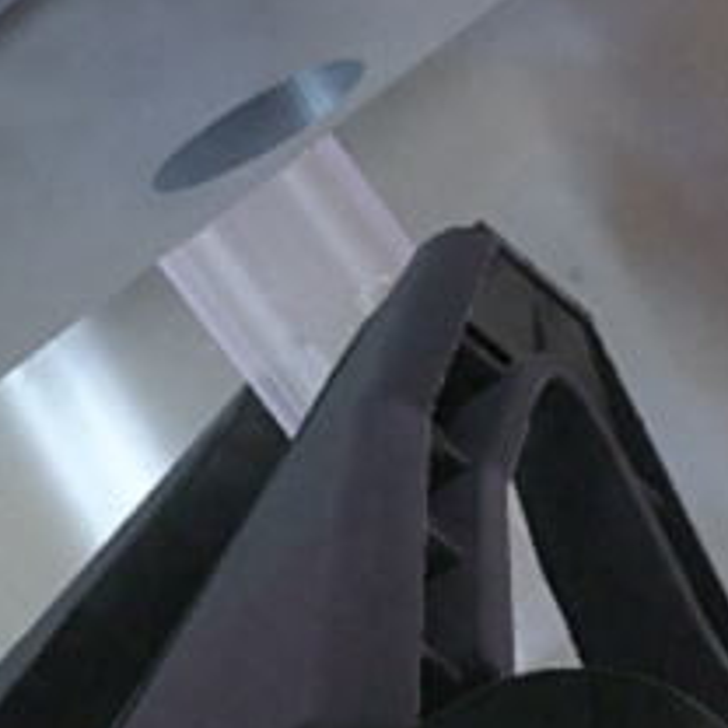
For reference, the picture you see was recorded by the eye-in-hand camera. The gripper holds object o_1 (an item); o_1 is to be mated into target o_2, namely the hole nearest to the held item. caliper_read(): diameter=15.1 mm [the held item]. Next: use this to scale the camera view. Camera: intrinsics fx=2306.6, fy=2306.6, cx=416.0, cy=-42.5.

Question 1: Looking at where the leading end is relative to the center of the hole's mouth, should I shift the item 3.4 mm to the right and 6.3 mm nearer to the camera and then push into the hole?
Not yet. Tilt the item's back end 6.2° to the left and 11.8° nearer to the camera, pivoting on its leading end. Then make that move, and slide it straight in.
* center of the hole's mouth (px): (260, 126)
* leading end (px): (244, 196)
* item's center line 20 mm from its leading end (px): (413, 426)
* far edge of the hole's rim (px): (272, 149)
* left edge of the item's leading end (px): (157, 261)
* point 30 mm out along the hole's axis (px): (487, 514)
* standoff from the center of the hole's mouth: 2.4 mm
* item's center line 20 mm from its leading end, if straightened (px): (388, 445)
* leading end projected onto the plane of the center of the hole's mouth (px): (227, 168)
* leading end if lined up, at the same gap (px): (277, 155)
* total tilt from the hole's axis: 13.3°
